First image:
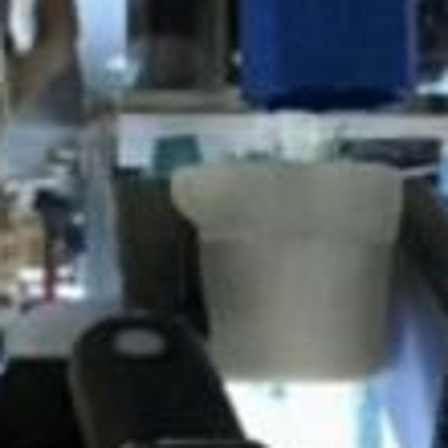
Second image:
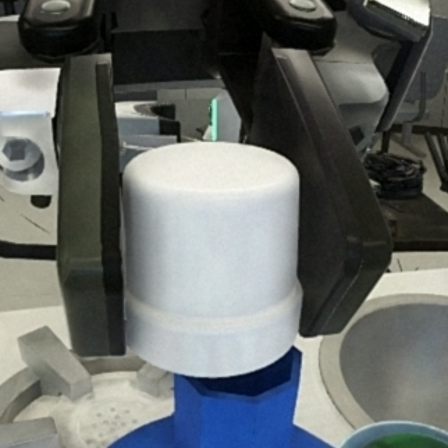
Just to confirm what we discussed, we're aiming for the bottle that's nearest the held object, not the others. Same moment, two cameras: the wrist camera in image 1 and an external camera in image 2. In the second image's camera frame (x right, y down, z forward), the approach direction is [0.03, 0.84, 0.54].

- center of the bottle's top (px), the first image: (330, 100)
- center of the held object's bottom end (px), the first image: (286, 171)
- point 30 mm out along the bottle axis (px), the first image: (331, 372)
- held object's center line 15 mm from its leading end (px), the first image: (284, 308)
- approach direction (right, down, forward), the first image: [0.03, -0.98, 0.22]
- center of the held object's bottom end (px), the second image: (208, 319)
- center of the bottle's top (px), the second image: (239, 359)
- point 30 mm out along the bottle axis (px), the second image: (250, 166)
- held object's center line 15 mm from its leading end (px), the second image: (210, 222)
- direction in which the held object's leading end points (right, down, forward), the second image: [0.03, 0.83, 0.55]
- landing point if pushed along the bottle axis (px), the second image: (207, 363)
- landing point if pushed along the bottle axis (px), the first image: (285, 100)
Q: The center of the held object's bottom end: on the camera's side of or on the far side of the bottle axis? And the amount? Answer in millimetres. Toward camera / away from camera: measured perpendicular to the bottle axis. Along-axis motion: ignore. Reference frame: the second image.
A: 1.5 mm to the camera's side
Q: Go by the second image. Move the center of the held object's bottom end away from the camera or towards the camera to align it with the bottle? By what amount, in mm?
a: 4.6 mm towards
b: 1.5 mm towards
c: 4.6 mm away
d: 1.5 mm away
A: d
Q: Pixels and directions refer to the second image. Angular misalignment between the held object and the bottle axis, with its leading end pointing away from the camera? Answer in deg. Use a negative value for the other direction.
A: 1
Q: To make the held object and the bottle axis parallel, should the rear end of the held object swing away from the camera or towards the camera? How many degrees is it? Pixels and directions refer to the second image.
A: 1 deg away
